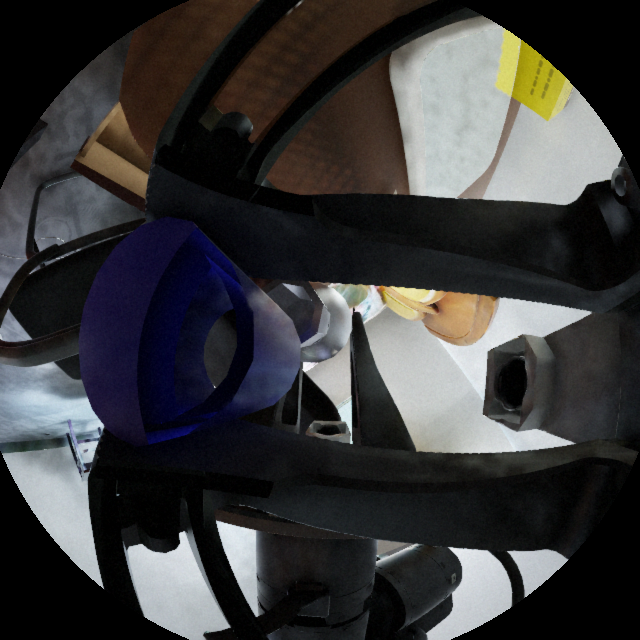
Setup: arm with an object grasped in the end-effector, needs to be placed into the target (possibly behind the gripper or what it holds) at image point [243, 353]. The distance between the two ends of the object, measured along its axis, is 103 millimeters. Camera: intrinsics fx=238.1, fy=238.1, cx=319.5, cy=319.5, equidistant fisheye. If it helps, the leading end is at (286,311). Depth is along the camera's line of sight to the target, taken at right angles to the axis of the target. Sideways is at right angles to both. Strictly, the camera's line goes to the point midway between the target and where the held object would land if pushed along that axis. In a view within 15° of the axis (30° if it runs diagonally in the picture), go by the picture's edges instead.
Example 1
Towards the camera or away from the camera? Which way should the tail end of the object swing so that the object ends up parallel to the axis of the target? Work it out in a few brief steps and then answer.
Leading end at (286,311)
50 mm back along its center line: (319,324)
If it were straight, that would be at (319,344)
The difference has a component of 8.7 px away from the camera
At about 2.54 px/mm, that's 8.7 / 2.54 = 3.4 mm
Its tail end leans asin(3.4 / 50) = 4° that way, so its leading end points towards the camera
Final answer: Towards
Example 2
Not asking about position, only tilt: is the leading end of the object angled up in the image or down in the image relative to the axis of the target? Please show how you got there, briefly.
Leading end at (286,311)
50 mm back along its center line: (319,324)
If it were straight, that would be at (319,344)
The difference has a component of 17.3 px up in the image
At about 2.57 px/mm, that's 17.3 / 2.57 = 6.7 mm
Its tail end leans asin(6.7 / 50) = 8° that way, so its leading end points down in the image
Final answer: Down
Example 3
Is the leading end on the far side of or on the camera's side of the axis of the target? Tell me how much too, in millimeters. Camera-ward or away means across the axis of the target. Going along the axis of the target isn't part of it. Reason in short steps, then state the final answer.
Leading end at (286,311), target at (243,353)
Gap along the axis ≈ 7.2 mm
Pushed straight in, it lands at (274,300)
Its miss has a component of 2.4 px towards the camera
Scale that way ≈ 5.95 px/mm
Offset = 2.4 / 5.95 = 0.4 mm
Final answer: Camera's side, 0.4 mm
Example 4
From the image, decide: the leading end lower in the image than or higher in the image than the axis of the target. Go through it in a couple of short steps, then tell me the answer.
Leading end at (286,311), target at (243,353)
Gap along the axis ≈ 7.2 mm
Pushed straight in, it lands at (274,300)
Its miss has a component of 61.6 px up in the image
Scale that way ≈ 6.55 px/mm
Offset = 61.6 / 6.55 = 9.4 mm
Final answer: Higher
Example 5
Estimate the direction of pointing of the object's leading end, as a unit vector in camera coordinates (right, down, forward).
[-0.12, -0.07, -0.99]
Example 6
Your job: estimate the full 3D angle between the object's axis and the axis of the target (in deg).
9 deg
